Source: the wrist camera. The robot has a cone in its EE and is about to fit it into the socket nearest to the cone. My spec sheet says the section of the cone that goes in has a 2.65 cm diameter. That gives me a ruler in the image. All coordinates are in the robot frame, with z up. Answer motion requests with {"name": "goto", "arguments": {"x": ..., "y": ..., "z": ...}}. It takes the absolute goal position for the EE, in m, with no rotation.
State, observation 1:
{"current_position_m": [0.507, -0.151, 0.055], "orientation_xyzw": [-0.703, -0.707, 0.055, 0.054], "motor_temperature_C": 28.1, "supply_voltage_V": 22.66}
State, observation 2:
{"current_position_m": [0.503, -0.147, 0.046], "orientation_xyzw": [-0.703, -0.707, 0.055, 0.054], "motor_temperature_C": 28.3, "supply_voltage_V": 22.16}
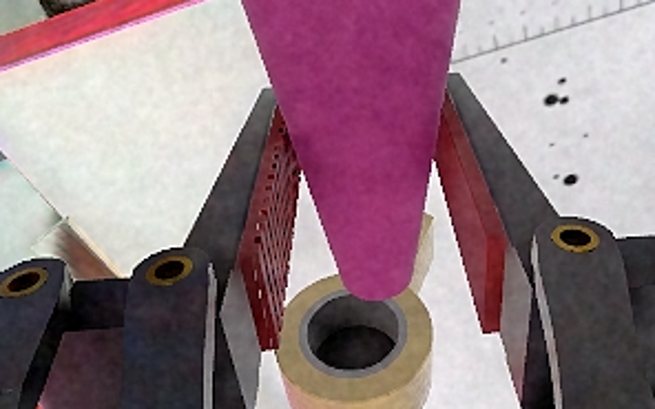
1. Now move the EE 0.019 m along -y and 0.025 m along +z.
{"name": "goto", "arguments": {"x": 0.503, "y": -0.166, "z": 0.071}}
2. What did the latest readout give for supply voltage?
22.16 V
